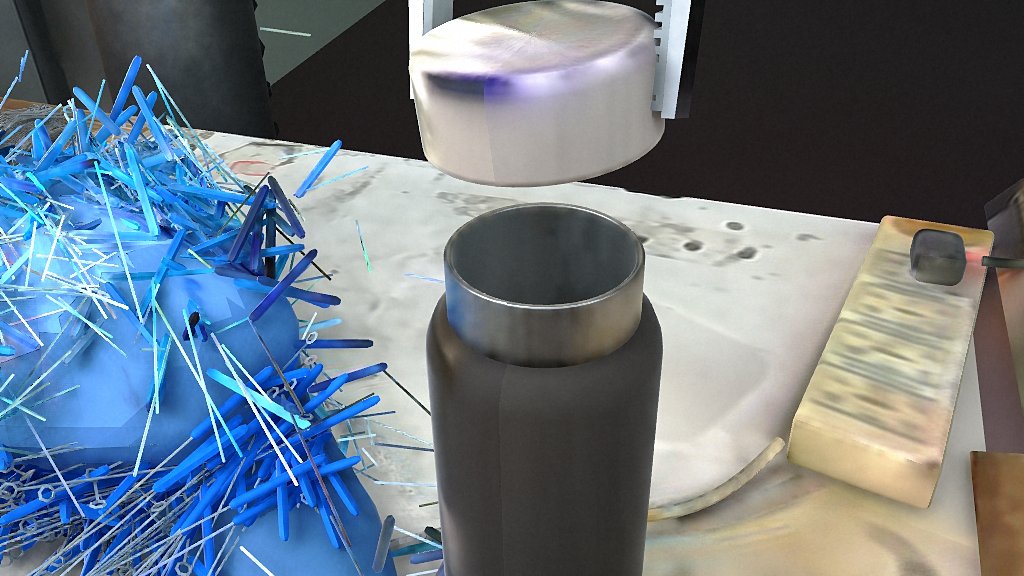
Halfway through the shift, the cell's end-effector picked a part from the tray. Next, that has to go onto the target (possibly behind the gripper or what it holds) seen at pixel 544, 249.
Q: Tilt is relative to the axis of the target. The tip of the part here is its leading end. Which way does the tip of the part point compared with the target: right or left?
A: Right

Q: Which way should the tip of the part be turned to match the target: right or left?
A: Left

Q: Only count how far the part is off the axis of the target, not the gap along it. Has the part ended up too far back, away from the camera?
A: Yes

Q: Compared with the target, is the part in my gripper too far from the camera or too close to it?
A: It's too far from the camera.

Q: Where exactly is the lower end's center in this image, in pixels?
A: (542, 130)

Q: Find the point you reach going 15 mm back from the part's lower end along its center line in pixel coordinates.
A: (537, 80)

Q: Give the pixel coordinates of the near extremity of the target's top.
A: (543, 308)

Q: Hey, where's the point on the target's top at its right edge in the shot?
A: (646, 249)

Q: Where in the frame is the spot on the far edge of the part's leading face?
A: (542, 85)

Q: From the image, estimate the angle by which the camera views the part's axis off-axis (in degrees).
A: 66

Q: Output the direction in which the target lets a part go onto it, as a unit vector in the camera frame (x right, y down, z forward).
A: [0.02, 0.83, 0.56]

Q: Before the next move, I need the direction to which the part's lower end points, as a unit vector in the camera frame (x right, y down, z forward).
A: [0.11, 0.83, 0.55]

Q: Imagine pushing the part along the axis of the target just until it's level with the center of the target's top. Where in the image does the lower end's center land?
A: (542, 232)

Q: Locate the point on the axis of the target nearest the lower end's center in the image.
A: (544, 145)

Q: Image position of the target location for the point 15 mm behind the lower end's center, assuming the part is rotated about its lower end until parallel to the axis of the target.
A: (542, 79)
